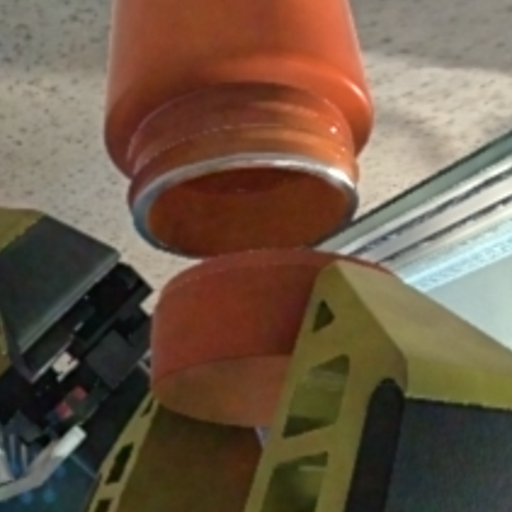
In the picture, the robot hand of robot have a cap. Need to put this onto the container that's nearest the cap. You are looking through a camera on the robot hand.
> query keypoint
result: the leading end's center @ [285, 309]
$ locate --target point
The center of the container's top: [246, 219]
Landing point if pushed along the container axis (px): [278, 249]

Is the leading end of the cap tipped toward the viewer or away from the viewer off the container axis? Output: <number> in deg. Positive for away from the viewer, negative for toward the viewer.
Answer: 6

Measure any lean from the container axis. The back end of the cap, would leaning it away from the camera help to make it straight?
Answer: Yes

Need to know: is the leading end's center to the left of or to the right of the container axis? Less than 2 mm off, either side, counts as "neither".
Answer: Right

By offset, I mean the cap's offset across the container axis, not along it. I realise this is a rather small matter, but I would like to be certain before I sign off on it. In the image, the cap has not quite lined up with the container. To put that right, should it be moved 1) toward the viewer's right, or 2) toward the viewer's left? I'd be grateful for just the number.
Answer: 2

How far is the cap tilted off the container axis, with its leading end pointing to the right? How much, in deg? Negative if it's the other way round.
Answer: 6

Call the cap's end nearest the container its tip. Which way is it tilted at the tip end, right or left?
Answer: right
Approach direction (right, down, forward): [-0.11, -0.94, 0.31]
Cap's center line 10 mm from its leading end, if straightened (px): [290, 358]

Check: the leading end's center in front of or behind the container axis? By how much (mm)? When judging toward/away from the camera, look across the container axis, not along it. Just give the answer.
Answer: 15.4 mm behind

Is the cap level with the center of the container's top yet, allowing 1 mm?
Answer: No
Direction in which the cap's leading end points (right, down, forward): [-0.01, -0.91, 0.41]
